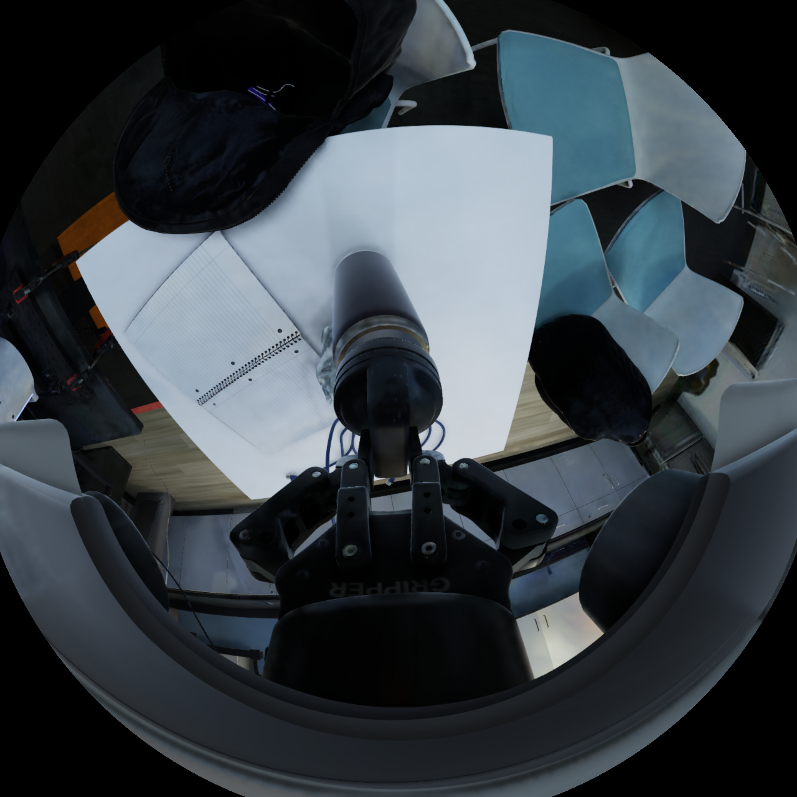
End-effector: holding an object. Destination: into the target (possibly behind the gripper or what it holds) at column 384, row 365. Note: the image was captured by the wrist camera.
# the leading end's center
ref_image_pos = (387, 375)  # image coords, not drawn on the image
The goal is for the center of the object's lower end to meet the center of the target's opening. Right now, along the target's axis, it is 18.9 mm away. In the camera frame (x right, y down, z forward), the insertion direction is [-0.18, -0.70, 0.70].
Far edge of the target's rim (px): (391, 394)
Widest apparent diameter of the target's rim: 84 px
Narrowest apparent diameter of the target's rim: 66 px
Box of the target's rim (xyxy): [342, 329, 425, 395]
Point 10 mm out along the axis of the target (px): (386, 372)
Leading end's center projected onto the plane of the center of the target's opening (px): (383, 360)
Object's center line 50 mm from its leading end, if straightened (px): (398, 424)
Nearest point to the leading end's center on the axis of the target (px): (387, 380)

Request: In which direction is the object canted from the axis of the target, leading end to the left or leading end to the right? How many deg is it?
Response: Right, 7°

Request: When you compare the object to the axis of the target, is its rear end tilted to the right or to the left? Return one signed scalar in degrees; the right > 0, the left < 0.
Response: -7

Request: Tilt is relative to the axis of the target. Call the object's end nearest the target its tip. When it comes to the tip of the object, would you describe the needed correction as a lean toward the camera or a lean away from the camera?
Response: Toward

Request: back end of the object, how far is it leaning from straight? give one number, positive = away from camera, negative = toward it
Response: -2°

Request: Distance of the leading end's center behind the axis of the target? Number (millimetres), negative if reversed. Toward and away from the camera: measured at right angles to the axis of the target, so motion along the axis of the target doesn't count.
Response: -5.2

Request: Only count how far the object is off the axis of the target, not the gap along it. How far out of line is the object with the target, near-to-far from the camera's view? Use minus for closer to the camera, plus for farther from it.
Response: -5.2 mm
